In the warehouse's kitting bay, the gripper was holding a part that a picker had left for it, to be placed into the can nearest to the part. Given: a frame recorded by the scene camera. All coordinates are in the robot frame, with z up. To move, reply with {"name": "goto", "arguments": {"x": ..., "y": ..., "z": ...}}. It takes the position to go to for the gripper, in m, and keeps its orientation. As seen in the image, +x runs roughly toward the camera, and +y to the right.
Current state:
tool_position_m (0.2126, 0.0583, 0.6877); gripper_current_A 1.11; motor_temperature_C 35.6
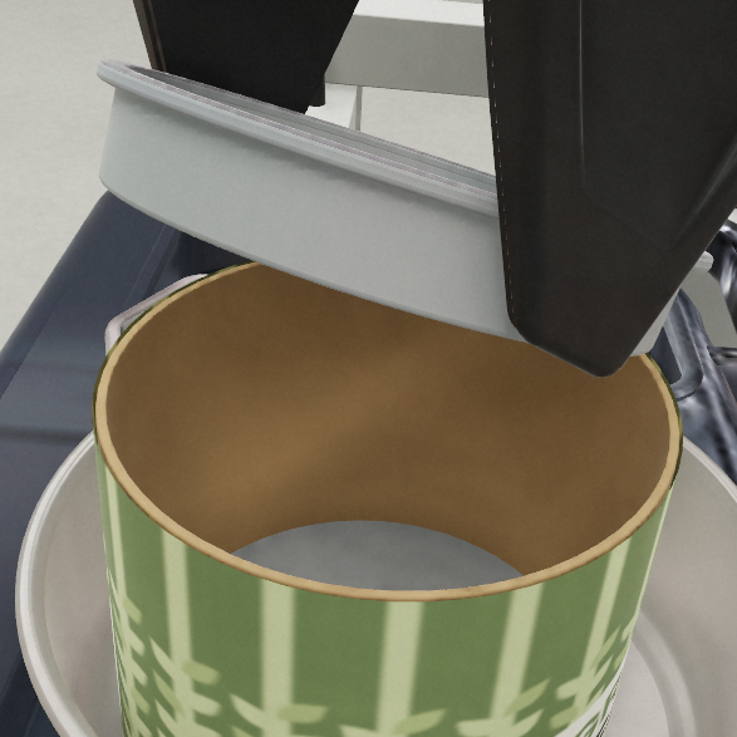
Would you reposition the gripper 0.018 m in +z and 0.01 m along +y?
{"name": "goto", "arguments": {"x": 0.2126, "y": 0.0683, "z": 0.7057}}
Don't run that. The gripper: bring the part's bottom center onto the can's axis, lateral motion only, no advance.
{"name": "goto", "arguments": {"x": 0.2158, "y": 0.0603, "z": 0.6877}}
